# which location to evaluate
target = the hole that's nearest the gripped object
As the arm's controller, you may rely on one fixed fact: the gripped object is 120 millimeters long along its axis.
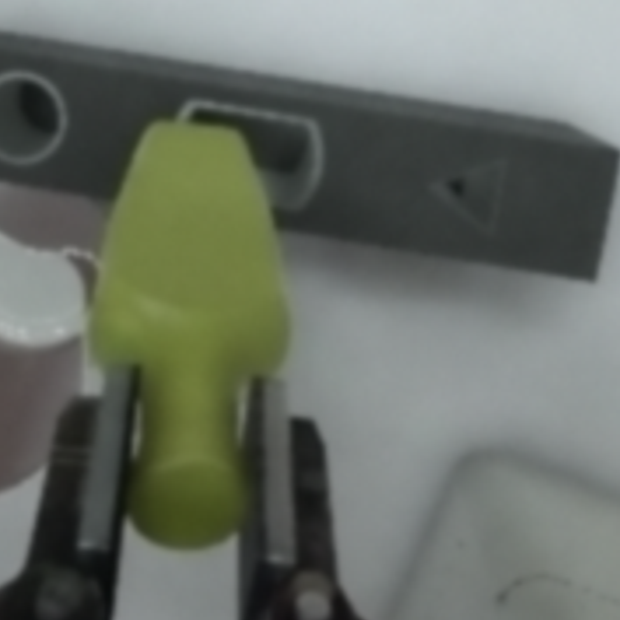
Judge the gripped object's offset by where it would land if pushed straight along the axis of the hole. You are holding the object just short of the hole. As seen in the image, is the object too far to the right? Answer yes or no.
No

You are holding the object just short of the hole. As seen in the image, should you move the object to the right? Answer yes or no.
Yes

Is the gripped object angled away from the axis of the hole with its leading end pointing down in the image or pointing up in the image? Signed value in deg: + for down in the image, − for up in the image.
-16

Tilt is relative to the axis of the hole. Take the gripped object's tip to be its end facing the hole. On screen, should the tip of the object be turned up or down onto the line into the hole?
down

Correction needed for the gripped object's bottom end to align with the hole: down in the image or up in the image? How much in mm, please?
0.7 mm down

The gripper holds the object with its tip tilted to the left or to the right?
The tip is tilted to the left.

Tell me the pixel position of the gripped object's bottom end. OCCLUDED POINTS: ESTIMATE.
(192, 157)

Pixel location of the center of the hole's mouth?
(245, 155)

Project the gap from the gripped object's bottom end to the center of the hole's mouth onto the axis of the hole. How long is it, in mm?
Can't tell exactly when looking along the axis: probably 0 to 18 mm. A look from the side would help.

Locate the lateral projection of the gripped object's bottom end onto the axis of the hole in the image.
(244, 159)

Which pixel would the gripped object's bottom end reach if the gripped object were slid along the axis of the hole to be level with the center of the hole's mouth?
(194, 152)

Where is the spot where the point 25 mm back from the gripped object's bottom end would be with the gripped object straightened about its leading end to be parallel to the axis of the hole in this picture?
(182, 177)
